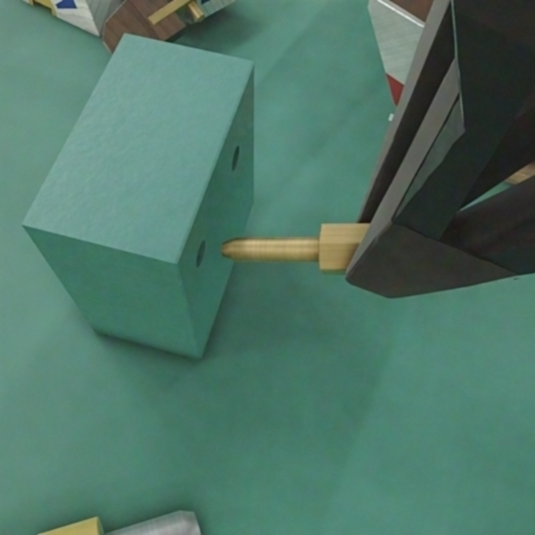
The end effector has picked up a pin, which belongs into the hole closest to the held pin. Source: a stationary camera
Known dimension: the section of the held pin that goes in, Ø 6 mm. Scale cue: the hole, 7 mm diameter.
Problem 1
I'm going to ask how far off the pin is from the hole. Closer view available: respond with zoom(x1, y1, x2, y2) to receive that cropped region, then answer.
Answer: zoom(150, 180, 320, 350)
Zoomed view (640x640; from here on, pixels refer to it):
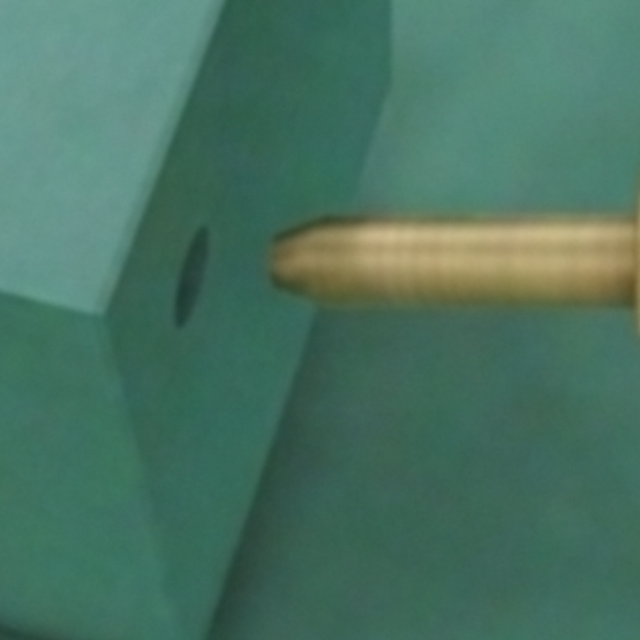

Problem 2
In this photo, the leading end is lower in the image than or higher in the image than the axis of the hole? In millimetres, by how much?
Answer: Higher, 2.3 mm

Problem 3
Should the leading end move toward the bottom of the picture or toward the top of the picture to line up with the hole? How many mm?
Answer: Down, 2.3 mm

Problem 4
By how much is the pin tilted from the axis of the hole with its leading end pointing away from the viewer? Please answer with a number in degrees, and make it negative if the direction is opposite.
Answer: 9

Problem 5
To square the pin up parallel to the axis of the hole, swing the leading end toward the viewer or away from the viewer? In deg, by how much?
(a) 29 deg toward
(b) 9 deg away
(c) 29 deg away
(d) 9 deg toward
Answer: d

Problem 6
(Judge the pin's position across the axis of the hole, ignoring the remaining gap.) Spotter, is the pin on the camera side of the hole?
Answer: No

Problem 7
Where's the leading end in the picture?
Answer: (276, 261)

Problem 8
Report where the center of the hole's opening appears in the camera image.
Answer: (191, 277)

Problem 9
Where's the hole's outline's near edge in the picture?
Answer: (180, 274)

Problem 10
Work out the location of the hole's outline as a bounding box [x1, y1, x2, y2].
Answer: [174, 224, 208, 329]

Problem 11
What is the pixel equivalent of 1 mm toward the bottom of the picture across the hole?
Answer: 15.4

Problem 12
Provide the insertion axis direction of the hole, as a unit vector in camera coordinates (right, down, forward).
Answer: [-0.97, -0.24, 0.10]

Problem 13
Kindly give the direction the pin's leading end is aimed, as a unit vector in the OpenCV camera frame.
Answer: [-0.97, -0.01, 0.24]

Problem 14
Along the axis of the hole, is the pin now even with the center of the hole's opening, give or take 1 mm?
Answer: No

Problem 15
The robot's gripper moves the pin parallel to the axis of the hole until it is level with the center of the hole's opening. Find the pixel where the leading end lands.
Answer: (205, 243)

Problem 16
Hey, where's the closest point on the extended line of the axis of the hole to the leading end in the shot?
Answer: (263, 295)
